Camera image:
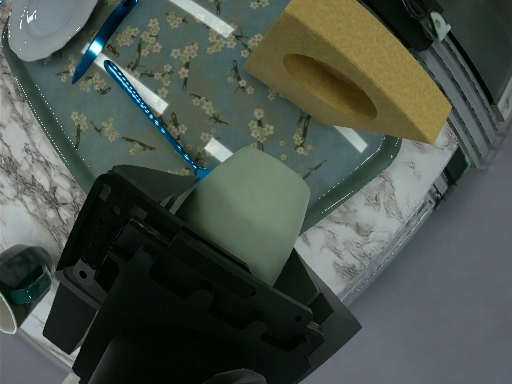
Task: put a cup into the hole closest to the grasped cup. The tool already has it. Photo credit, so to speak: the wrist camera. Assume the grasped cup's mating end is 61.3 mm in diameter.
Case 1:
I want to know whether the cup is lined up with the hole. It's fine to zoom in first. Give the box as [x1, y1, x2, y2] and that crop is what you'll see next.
[160, 0, 440, 280]
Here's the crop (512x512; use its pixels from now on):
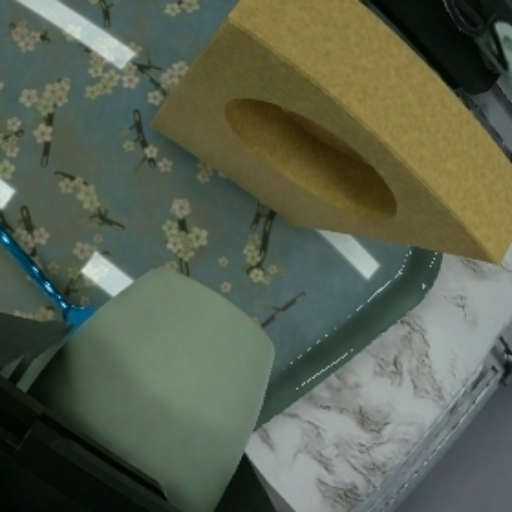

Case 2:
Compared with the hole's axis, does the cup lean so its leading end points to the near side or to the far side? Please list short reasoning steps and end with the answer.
If it were straight, the cup would be seen about 94° from end-on
It's seen about 76° from end-on
Its tail end leans 94 - 76 = 18° to the near side, so its leading end points to the far side
=> far side

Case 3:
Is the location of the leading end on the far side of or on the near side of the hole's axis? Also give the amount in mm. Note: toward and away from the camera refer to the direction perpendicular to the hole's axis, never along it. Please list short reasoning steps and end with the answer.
Leading end at (211, 313), hole at (308, 162)
Gap along the axis ≈ 57.5 mm
Pushed straight in, it lands at (304, 169)
Its miss has a component of 8.8 px to the far side
Scale that way ≈ 0.9 px/mm
Offset = 8.8 / 0.9 = 9.8 mm
=> far side, 9.8 mm

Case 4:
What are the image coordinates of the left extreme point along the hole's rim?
(223, 110)

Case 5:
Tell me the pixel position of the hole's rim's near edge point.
(328, 130)

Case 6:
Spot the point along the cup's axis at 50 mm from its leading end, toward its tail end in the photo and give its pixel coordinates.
(125, 441)

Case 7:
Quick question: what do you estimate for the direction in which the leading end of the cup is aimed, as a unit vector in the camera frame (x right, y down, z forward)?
[0.55, -0.82, 0.14]

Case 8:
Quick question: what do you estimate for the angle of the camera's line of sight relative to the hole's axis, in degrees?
72°

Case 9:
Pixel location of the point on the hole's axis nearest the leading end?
(209, 314)

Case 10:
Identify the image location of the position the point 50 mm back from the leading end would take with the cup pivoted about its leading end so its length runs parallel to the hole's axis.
(132, 433)

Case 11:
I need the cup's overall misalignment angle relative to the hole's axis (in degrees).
18°
